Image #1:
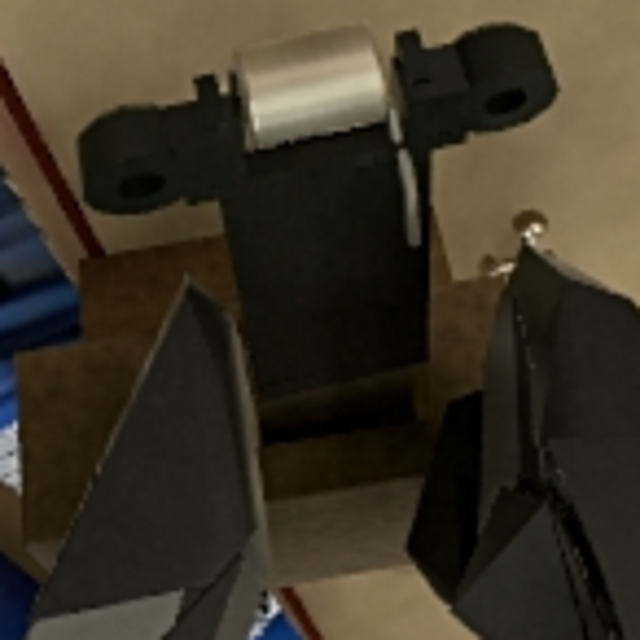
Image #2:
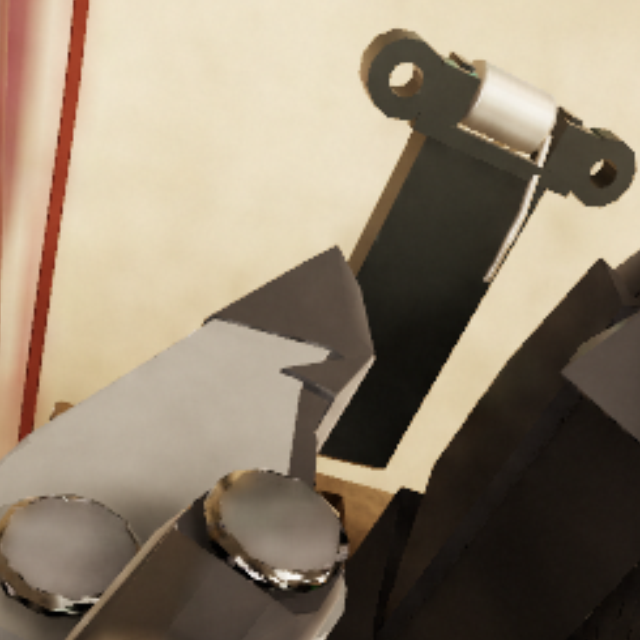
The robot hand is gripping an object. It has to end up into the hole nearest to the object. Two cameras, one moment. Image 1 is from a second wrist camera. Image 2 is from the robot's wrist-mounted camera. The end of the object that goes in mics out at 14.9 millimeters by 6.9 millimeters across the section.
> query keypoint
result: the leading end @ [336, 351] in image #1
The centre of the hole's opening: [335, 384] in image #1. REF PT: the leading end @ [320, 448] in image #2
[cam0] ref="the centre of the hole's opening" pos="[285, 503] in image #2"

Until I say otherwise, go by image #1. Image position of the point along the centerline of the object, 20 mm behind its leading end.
[326, 252]

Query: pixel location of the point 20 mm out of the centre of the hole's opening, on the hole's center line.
[329, 316]

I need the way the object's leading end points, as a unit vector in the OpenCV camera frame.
[0.03, 0.61, 0.79]

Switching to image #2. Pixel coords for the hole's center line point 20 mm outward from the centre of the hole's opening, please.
[352, 389]

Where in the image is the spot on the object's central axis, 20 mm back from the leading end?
[391, 314]

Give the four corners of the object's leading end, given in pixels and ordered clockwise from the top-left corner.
[260, 418], [367, 445], [379, 479], [267, 452]

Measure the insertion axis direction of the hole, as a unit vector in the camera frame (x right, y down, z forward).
[-0.46, 0.73, 0.50]

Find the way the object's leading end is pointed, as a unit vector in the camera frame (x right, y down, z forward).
[-0.45, 0.78, 0.43]

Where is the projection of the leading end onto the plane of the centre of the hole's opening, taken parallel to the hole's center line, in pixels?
[288, 504]

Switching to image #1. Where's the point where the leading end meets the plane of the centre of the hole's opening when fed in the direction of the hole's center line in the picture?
[339, 384]

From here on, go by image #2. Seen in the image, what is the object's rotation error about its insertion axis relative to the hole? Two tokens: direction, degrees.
anticlockwise 5

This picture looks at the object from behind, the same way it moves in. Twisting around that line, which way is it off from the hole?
Counterclockwise.

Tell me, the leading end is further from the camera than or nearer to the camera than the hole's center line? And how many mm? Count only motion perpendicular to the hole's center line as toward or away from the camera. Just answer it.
0 mm

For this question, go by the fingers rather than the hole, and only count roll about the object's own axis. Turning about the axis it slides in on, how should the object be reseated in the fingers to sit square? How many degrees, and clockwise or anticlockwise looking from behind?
10 degrees clockwise

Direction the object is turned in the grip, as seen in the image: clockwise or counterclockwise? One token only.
counterclockwise

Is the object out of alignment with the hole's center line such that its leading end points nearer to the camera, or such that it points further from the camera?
nearer

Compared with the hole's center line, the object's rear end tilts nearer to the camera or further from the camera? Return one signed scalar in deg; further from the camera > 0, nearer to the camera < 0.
5

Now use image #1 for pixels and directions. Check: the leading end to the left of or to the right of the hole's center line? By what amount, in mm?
0 mm

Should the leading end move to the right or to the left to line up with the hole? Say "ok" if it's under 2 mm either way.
ok
